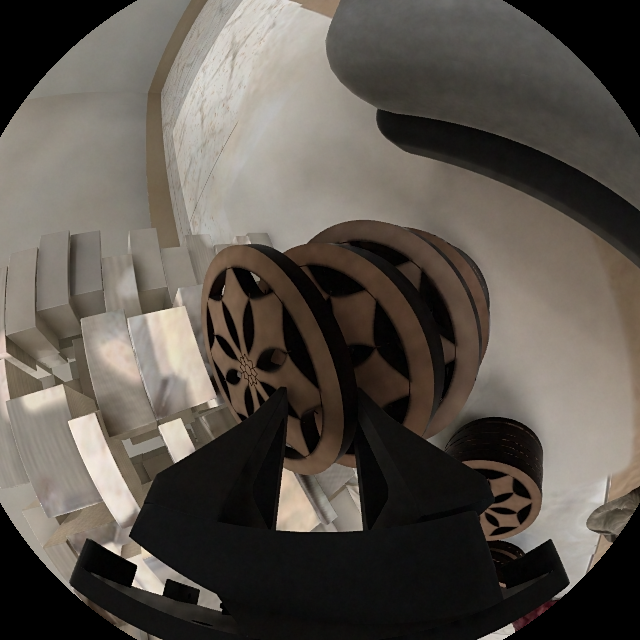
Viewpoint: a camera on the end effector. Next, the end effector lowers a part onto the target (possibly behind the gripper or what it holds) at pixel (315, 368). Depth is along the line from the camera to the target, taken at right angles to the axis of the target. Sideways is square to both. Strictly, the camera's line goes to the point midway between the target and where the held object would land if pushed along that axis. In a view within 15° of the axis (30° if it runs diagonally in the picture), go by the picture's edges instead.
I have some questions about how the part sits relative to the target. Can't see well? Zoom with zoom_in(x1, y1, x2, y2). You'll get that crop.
zoom_in(120, 140, 500, 520)
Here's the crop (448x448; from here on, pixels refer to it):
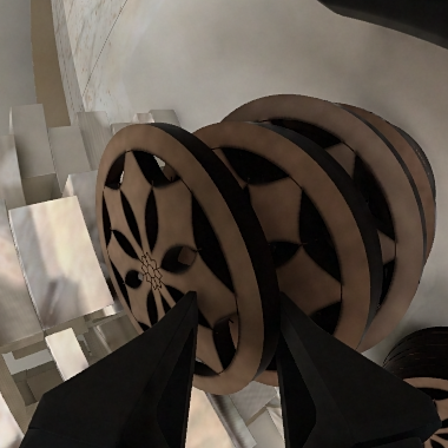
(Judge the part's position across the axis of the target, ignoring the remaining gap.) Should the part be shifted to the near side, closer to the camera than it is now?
Yes
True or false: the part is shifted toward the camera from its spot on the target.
False
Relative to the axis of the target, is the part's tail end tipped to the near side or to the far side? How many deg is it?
far side, 1°
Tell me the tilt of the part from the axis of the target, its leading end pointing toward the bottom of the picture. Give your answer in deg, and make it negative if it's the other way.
-1
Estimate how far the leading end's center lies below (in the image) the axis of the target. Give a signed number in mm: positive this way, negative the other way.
-14
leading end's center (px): (167, 264)
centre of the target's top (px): (230, 269)
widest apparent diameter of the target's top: 279 px
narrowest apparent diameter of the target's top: 198 px
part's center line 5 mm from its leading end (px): (159, 268)
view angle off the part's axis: 62°
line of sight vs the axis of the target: 51°
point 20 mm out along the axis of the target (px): (198, 284)
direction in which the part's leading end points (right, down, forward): [0.69, -0.23, 0.69]
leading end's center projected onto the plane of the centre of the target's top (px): (197, 253)
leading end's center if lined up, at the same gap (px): (199, 283)
